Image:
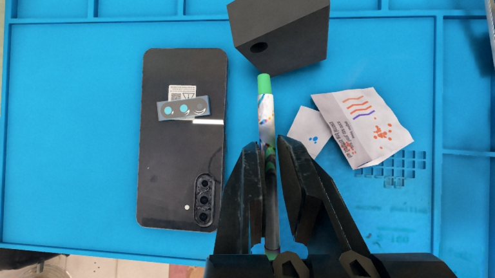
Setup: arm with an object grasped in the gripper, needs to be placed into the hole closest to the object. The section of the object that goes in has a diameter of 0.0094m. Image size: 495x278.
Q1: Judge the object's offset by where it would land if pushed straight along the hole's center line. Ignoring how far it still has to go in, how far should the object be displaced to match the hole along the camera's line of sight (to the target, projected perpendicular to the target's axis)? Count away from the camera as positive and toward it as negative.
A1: -2 mm

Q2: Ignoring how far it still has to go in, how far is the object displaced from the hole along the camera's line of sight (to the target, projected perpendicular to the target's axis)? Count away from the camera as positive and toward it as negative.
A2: +2 mm

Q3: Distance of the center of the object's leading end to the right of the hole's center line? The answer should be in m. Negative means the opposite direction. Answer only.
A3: 0.000

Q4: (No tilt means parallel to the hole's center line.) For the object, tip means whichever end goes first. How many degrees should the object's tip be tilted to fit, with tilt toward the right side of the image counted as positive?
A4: -8°

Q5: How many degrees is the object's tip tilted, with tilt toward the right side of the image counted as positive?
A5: 8°

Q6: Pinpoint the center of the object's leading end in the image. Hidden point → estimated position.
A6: (263, 75)

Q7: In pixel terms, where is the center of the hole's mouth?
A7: (258, 47)

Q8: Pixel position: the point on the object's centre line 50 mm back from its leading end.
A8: (267, 160)

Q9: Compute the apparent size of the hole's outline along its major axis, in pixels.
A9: 19 px

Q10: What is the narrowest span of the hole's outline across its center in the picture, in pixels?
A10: 10 px

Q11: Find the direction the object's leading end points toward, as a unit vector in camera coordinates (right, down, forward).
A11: [-0.04, -1.00, 0.01]

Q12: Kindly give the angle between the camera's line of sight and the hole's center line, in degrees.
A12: 62°

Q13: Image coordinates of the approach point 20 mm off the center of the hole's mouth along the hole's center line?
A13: (265, 81)

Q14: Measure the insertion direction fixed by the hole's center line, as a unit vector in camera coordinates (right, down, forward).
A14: [-0.18, -0.98, 0.02]

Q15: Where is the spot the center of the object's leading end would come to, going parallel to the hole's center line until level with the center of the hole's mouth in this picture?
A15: (258, 49)

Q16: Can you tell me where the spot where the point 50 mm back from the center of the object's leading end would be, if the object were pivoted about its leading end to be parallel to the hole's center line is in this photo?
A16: (279, 159)

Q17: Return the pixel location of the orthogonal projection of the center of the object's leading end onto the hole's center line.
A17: (263, 74)

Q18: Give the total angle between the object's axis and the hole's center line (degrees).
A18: 8°
